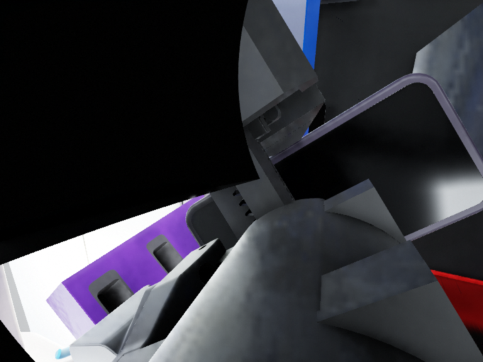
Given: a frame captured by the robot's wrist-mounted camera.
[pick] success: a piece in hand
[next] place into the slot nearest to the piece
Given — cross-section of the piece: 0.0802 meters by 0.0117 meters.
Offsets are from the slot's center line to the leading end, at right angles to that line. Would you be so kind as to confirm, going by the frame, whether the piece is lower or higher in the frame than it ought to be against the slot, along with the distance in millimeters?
Higher, 10.6 mm
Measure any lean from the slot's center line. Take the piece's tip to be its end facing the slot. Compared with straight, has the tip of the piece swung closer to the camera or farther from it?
closer
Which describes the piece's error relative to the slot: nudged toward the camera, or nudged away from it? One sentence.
It's nudged toward the camera.
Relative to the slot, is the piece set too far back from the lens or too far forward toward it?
Too far forward toward the lens, 2.9 mm.
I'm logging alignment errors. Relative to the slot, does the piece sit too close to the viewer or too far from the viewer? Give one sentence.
It sits too close to the viewer.
